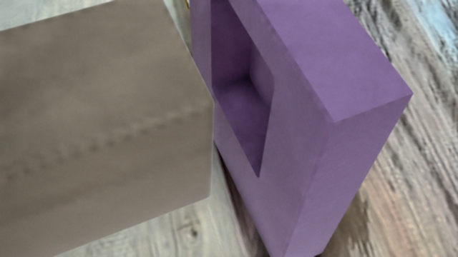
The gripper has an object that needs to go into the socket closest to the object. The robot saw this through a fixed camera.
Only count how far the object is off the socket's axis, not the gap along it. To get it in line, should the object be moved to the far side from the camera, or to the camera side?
To the far side from the camera, 3.8 mm.

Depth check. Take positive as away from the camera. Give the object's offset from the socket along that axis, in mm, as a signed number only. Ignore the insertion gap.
-3.8
